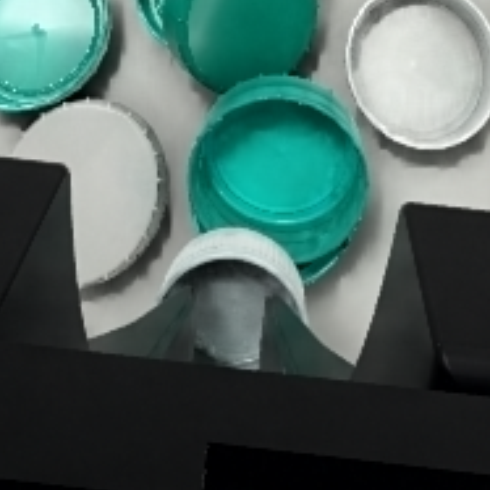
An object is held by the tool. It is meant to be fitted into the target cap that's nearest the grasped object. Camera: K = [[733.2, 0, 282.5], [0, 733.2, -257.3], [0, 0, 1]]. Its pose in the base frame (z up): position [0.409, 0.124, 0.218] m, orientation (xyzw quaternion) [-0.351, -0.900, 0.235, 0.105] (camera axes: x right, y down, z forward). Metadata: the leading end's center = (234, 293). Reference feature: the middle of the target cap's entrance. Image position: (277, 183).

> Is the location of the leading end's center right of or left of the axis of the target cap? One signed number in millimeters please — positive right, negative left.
-6.0

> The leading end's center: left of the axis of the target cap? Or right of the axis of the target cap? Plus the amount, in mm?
left, 6.0 mm

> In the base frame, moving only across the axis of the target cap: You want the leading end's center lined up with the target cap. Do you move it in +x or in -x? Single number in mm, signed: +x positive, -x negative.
-5.3

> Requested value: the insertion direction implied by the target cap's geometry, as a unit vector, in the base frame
[-0.46, -0.38, -0.80]

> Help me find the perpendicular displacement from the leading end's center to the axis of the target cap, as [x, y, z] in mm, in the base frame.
[-5.3, 3.4, 1.4]

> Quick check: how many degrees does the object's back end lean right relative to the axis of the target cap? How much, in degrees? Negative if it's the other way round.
0

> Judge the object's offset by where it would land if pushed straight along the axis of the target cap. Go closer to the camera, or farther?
Closer.

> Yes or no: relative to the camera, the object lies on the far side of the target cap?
Yes

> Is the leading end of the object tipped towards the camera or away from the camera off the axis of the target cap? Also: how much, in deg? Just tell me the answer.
away, 8 degrees

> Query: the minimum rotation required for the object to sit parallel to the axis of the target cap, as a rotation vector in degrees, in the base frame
[-5, 6, 0]
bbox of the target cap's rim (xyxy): [191, 100, 364, 263]
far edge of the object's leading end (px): (226, 363)
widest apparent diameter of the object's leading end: 142 px
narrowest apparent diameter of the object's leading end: 137 px
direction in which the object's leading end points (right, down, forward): [0.04, 0.02, 1.00]
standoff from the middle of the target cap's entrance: 27.3 mm
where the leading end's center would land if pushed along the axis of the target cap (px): (249, 188)
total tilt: 8 degrees
